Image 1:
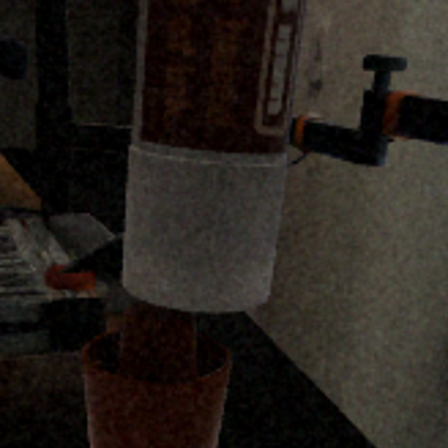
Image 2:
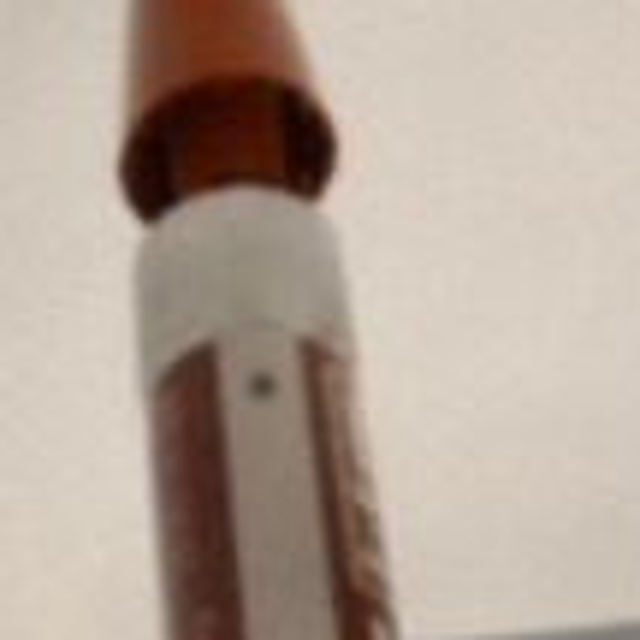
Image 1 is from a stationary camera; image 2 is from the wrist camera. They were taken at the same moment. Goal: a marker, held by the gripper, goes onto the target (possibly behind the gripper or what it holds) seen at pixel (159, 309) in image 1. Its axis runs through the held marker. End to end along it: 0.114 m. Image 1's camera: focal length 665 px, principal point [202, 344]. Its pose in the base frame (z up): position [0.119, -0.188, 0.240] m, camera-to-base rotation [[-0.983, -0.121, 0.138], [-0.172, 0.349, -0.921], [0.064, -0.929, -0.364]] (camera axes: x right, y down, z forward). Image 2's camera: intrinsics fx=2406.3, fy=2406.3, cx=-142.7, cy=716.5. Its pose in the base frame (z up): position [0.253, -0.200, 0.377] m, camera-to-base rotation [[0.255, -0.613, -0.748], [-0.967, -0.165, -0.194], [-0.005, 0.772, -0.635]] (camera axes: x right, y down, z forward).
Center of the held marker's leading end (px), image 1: [195, 288]
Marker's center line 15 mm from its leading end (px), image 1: [207, 162]
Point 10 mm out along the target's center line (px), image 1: [163, 228]
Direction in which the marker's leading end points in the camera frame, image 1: [-0.10, 0.92, 0.37]
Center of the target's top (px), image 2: [234, 206]
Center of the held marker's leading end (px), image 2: [236, 266]
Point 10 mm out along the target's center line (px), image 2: [245, 284]
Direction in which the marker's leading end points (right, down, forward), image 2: [0.02, -0.79, 0.61]
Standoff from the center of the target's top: 2.7 mm
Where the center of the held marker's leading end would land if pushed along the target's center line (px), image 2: [233, 246]
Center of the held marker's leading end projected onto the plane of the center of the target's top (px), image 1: [194, 309]

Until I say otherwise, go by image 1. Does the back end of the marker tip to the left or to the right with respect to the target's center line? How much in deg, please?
2° right

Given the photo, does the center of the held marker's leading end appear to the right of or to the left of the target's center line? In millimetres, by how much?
4.2 mm right

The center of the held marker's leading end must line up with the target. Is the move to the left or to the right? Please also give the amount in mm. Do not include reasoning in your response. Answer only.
4.2 mm left
